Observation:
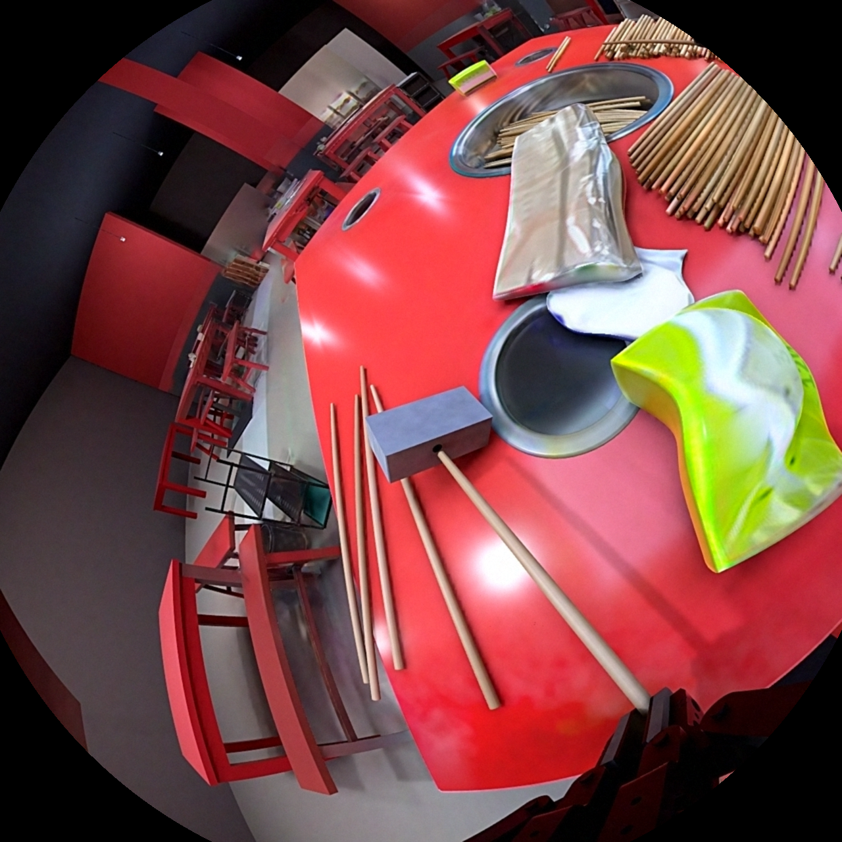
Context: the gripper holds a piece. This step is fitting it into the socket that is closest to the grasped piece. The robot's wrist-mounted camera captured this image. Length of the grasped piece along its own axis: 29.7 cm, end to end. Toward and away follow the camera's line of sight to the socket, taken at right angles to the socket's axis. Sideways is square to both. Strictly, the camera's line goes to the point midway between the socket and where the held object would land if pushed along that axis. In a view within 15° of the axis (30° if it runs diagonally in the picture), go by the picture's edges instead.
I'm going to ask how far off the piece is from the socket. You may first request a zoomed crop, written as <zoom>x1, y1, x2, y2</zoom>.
<zoom>400, 410, 500, 510</zoom>
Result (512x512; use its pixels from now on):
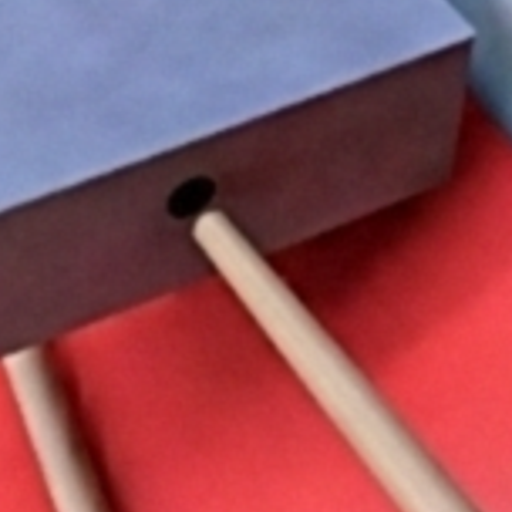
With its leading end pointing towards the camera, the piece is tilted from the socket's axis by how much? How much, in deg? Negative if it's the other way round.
-5
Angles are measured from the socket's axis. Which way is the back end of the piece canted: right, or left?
It's canted right.
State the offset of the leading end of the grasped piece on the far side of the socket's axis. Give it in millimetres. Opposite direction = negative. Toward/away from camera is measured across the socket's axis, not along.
-2.0
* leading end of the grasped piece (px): (207, 223)
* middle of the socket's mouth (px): (191, 197)
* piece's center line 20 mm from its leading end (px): (297, 334)
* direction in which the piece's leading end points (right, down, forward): [-0.44, -0.52, 0.73]
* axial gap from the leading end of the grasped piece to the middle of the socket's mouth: 5.8 mm
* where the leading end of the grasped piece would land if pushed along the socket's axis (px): (183, 190)
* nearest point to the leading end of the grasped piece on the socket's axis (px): (214, 230)
